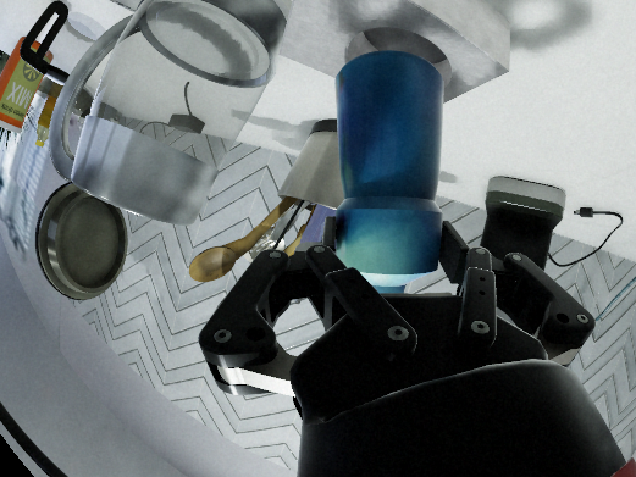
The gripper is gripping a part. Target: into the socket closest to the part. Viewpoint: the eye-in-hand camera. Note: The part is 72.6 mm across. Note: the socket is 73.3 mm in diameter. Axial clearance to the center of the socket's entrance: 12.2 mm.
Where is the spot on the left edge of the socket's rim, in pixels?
[347, 50]
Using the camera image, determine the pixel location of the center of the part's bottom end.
[389, 78]
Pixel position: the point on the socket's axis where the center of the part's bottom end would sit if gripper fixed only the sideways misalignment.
[394, 78]
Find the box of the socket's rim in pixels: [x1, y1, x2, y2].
[348, 27, 451, 95]
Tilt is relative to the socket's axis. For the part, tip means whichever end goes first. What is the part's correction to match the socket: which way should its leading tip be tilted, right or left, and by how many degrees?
Right, 16 degrees
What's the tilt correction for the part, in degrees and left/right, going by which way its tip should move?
16° right
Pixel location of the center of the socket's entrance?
[398, 65]
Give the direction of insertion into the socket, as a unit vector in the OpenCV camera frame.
[0.32, -0.94, 0.13]
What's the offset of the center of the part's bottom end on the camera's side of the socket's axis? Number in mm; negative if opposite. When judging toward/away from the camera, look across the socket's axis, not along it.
-2.0
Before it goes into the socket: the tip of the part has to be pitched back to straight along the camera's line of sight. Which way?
Away from the lens
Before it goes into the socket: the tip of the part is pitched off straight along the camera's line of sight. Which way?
Toward the lens
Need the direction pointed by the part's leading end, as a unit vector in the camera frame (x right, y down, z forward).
[0.04, -0.99, 0.09]
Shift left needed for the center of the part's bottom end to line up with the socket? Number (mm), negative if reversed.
-3.7
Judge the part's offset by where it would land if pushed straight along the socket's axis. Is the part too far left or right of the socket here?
left
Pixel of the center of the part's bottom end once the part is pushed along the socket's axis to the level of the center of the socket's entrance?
[393, 65]
